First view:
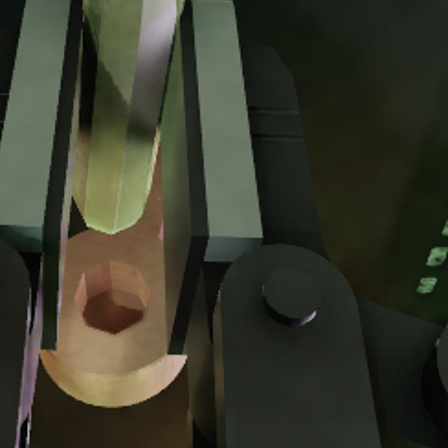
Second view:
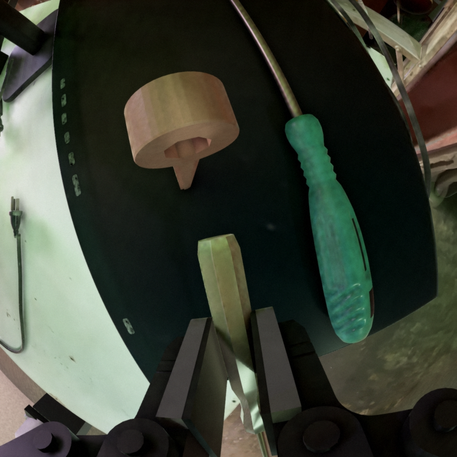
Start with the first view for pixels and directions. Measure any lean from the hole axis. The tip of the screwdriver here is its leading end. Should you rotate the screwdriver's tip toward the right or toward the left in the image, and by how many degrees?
Toward the right, 5°
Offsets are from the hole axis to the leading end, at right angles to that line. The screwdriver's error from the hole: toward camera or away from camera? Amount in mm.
Away from camera, 4 mm.
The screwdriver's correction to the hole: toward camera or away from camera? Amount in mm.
Toward camera, 4 mm.
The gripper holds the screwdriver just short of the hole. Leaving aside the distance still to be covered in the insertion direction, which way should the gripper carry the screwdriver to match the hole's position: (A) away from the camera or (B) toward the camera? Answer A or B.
B
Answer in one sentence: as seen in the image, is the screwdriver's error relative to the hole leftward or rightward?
Its error is rightward.
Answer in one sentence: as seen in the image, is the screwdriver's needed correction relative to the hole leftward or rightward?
Its needed correction is leftward.
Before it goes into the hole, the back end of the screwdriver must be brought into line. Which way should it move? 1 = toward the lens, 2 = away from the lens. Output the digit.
2
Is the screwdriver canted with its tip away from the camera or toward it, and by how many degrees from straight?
Tip away from the camera, 2°
